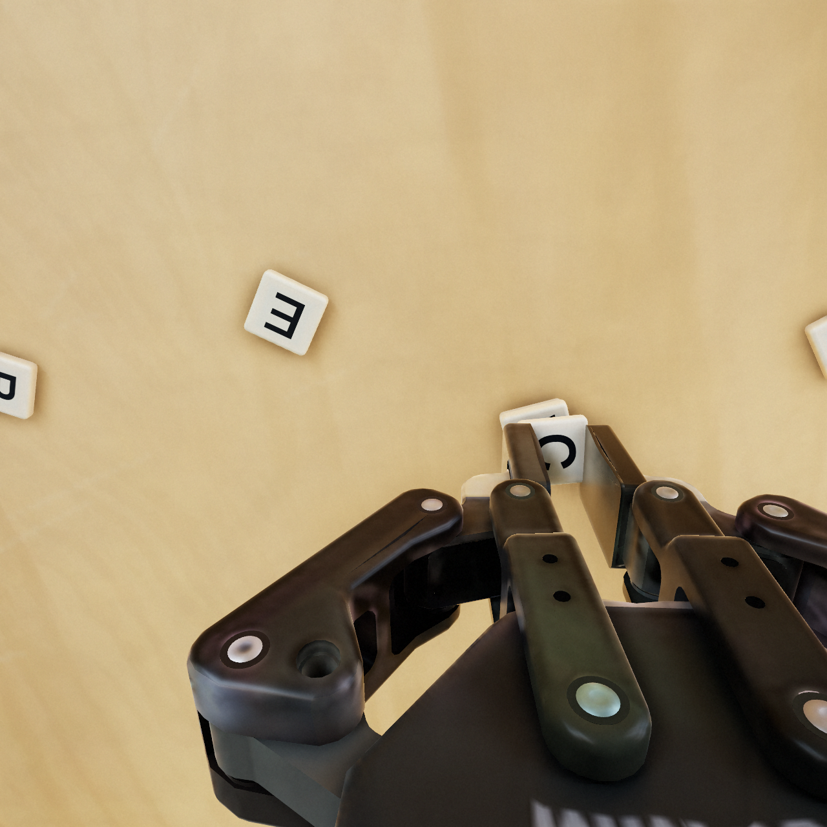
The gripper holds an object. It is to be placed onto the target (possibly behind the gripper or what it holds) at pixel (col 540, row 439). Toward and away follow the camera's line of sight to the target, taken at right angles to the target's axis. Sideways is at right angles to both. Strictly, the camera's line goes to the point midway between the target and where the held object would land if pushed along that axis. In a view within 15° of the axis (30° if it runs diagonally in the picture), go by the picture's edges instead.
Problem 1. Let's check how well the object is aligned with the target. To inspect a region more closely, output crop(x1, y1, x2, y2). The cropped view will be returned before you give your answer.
crop(460, 350, 630, 520)
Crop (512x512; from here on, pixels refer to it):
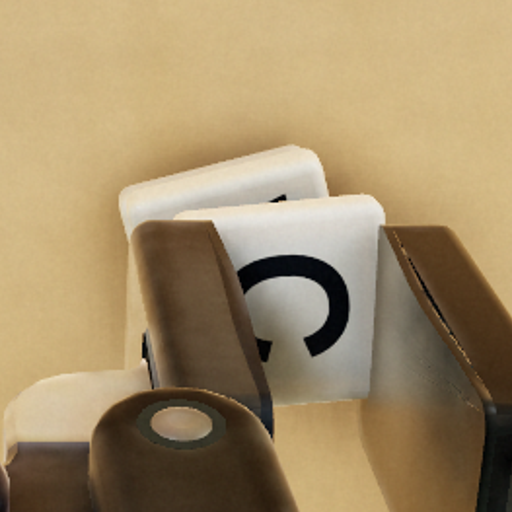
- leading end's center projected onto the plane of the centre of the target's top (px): (264, 259)
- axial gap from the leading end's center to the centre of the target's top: 7.6 mm
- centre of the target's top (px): (243, 269)
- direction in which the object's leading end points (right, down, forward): [0.05, -0.26, 0.96]
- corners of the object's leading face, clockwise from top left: (167, 209), (376, 189), (384, 383), (182, 401)
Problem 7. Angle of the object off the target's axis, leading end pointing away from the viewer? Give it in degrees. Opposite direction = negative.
9
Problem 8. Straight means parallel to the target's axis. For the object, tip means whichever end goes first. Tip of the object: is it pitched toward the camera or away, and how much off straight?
Away, 9°
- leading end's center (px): (277, 297)
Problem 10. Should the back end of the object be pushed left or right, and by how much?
Left, 3°
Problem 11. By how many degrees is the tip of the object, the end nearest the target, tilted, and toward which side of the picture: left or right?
3° to the left
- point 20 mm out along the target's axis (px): (276, 375)
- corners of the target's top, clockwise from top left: (125, 208), (322, 158), (359, 328), (170, 373)
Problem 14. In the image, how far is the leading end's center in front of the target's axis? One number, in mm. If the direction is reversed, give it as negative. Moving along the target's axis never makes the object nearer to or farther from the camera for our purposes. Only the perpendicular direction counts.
0.3
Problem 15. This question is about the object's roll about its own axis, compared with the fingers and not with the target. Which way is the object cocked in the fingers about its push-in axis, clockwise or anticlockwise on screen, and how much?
anticlockwise, 6°
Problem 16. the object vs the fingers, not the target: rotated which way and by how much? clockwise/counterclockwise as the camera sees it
counterclockwise, 6°
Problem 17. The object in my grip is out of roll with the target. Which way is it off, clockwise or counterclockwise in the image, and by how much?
Clockwise, by 10°.
